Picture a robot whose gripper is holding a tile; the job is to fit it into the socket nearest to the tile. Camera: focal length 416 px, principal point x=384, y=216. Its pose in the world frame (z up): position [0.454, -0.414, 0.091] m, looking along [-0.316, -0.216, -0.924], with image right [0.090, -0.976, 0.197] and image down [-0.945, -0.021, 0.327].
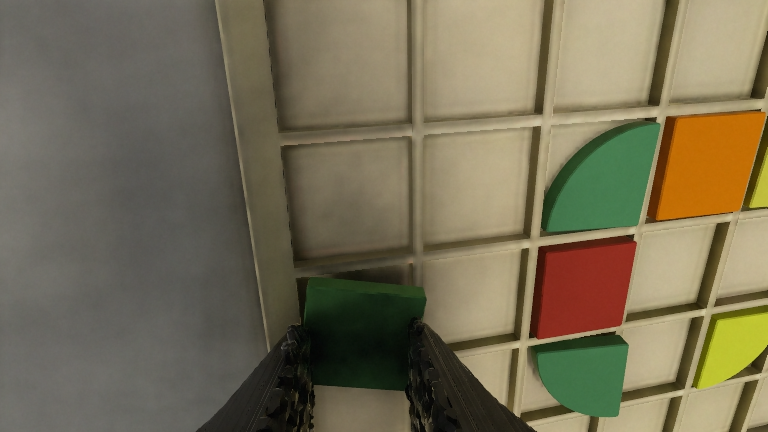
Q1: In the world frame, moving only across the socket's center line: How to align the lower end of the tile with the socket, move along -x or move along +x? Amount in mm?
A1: +x, 0.3 mm
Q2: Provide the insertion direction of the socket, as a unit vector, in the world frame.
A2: [0.00, 0.00, -1.00]
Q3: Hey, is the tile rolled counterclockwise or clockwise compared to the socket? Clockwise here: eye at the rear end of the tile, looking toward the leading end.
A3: Clockwise
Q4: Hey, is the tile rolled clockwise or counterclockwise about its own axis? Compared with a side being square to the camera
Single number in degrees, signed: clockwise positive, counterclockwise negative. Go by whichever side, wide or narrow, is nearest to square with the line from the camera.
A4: 7
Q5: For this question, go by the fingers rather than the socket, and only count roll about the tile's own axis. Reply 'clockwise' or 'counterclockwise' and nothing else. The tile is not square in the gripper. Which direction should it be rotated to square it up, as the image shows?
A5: counterclockwise
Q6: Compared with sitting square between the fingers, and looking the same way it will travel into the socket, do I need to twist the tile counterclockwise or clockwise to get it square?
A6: counterclockwise
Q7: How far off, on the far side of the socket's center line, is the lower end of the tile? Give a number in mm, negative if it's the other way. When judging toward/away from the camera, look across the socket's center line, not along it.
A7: 0.3
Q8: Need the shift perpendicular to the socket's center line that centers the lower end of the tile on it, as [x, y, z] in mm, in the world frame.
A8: [0.3, 0.1, 0.0]
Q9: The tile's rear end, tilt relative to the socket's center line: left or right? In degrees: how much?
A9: Left, 8°
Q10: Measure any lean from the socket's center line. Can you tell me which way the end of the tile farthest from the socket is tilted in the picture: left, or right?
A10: Left
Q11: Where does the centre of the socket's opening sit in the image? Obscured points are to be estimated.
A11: x=358, y=321
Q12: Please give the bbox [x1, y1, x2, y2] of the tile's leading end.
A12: [300, 275, 424, 378]
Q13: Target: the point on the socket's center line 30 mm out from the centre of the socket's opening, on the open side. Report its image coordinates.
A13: x=382, y=417
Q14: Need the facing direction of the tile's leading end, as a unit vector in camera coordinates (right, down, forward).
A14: [-0.06, -0.34, 0.94]
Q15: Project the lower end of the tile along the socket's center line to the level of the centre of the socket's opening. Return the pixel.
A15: x=358, y=322
